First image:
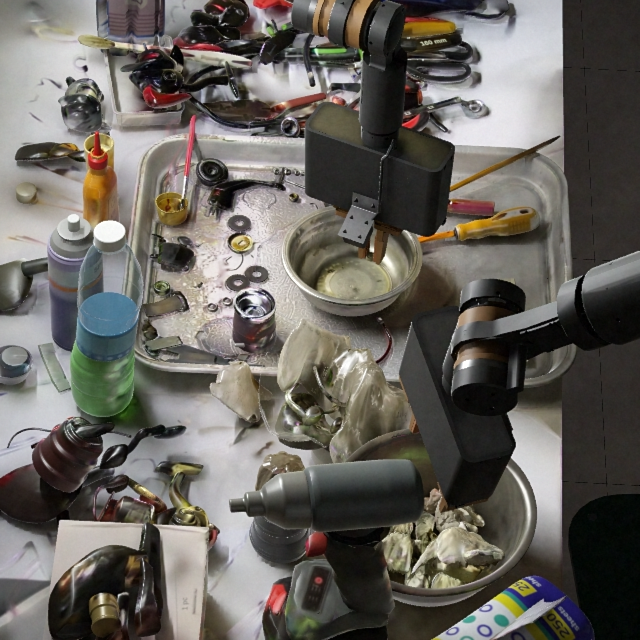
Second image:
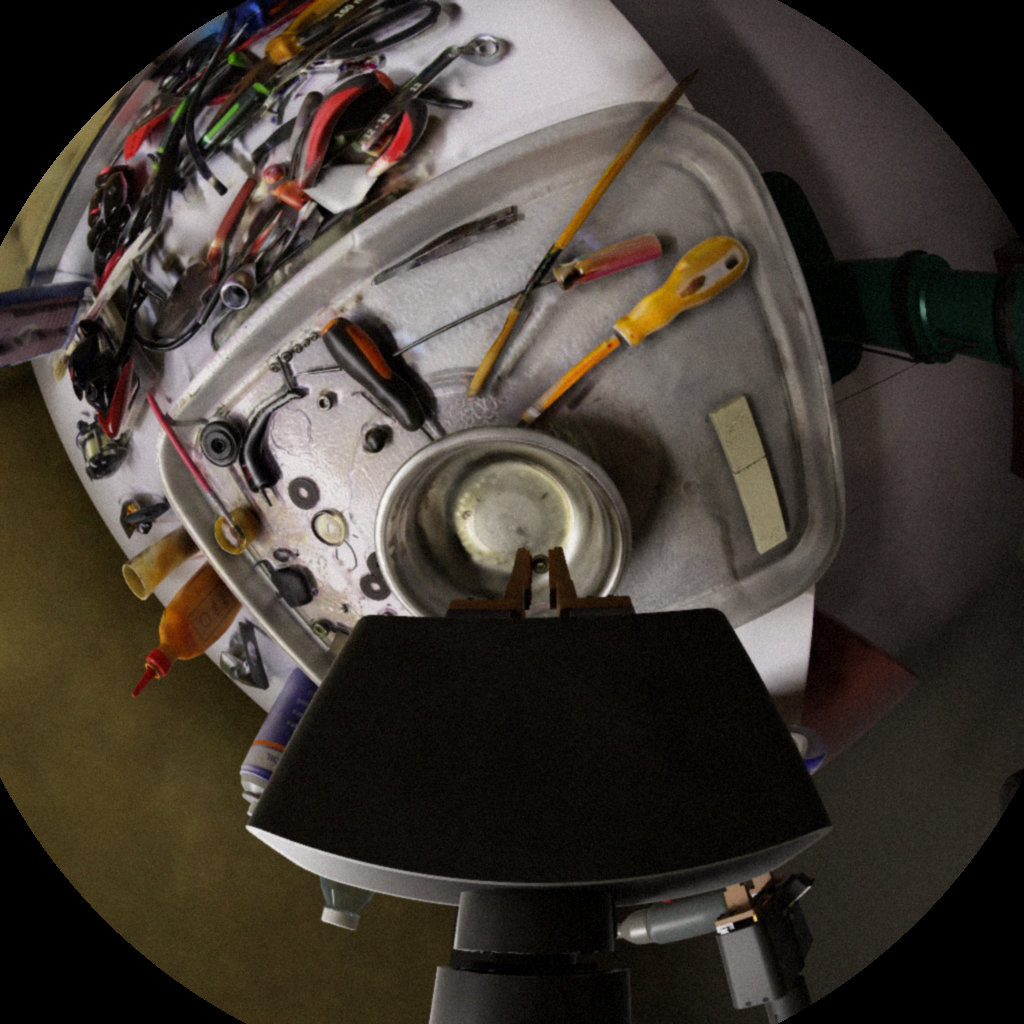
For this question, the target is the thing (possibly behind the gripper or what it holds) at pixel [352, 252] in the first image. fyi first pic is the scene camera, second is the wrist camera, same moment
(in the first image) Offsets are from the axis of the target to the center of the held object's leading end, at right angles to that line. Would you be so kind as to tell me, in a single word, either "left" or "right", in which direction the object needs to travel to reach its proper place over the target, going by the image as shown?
left

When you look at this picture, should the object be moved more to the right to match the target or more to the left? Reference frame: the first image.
left

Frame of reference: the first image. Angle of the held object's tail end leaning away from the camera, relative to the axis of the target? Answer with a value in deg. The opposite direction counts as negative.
2

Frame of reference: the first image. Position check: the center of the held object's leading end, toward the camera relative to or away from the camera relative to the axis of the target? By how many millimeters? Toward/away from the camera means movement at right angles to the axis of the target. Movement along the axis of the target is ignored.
toward, 8.7 mm

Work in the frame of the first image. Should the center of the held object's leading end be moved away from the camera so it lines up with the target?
yes
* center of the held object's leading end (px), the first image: (370, 258)
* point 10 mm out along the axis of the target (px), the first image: (352, 245)
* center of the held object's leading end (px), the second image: (540, 562)
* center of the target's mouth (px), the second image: (500, 558)
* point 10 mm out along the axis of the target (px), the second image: (499, 569)
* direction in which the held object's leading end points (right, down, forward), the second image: [0.06, -0.42, 0.90]
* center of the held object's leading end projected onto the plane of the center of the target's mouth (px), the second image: (540, 559)
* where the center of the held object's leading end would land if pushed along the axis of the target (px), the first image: (370, 260)
